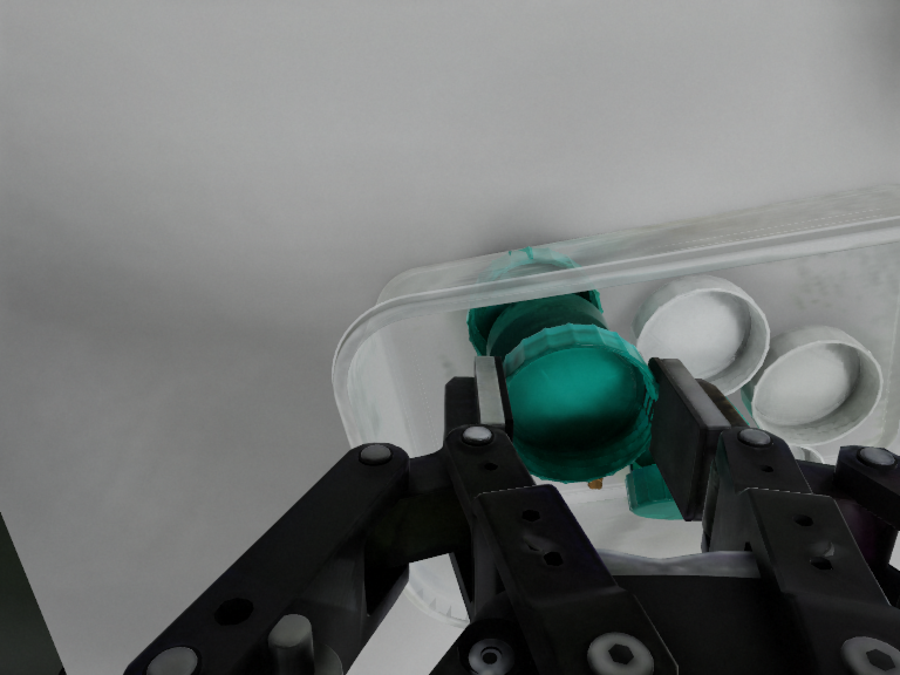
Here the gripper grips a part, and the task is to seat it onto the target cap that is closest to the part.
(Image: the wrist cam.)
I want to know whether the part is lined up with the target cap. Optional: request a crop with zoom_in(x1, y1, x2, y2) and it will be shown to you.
zoom_in(440, 220, 710, 490)
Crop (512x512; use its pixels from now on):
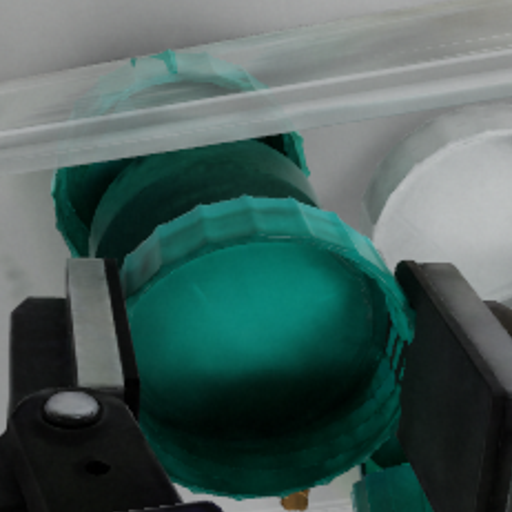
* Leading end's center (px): (245, 323)
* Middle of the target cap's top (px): (215, 277)
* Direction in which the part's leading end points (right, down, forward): [0.01, -0.47, 0.88]
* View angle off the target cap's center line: 31°
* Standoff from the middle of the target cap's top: 0.0232 m
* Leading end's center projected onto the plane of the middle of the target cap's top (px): (224, 241)
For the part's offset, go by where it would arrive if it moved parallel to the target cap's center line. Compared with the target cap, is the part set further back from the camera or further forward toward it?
Further forward
